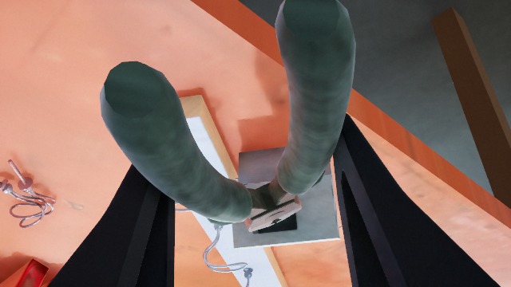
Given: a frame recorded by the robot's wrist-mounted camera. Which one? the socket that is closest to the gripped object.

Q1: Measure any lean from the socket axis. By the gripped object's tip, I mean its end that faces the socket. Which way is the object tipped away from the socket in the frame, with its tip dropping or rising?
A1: dropping

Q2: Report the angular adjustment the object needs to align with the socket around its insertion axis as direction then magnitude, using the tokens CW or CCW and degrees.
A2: CW 19

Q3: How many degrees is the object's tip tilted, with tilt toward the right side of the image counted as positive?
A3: -7°

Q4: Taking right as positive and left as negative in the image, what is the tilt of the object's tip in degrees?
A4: -7°

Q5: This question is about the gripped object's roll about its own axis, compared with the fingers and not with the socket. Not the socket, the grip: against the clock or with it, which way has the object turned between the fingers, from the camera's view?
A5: against

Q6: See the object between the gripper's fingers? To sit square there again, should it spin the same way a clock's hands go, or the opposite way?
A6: It should spin the same way as a clock's hands, by 19°.

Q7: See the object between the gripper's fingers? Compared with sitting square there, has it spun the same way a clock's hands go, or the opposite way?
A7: It has spun the opposite way to a clock's hands, by 19°.
